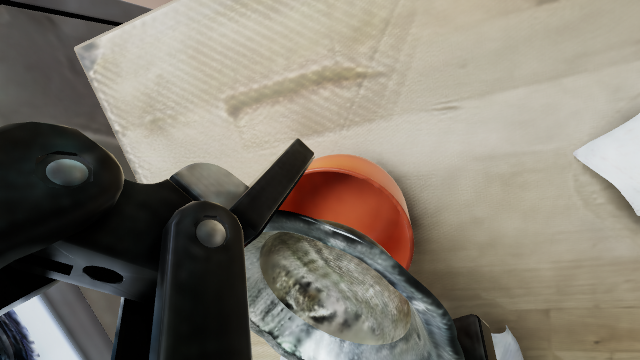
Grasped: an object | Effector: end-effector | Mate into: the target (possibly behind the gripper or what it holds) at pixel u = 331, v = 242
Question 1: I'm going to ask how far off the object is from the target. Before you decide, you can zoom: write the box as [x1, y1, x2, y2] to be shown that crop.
[170, 20, 510, 360]
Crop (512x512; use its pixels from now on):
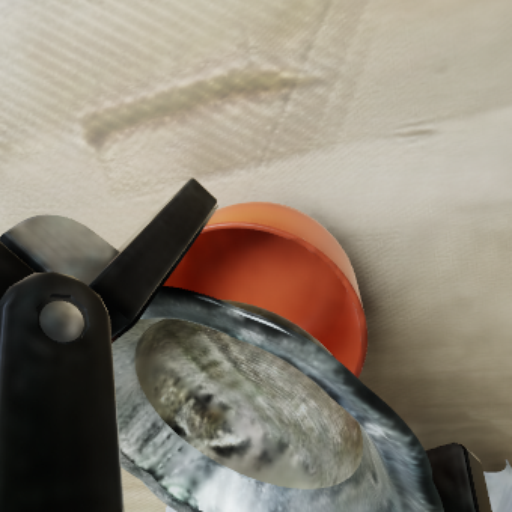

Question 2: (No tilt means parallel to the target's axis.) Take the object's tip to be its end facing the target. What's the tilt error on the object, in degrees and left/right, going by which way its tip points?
8° right

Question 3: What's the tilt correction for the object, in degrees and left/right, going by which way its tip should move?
8° left

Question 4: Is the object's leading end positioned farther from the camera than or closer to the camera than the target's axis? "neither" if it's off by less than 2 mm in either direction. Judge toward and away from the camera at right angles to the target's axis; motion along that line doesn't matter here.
Closer

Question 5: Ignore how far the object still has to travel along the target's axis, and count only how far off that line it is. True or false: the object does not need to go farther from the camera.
False

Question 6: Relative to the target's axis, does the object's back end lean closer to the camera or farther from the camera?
Farther

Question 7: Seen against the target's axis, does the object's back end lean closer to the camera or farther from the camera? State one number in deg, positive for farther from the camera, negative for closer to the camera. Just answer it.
15
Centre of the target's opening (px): [243, 335]
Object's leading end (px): [259, 360]
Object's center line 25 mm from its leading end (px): [222, 438]
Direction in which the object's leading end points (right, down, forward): [0.41, -0.51, 0.75]
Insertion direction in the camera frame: [0.24, -0.34, 0.91]
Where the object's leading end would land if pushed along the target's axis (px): [266, 334]
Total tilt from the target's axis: 17°
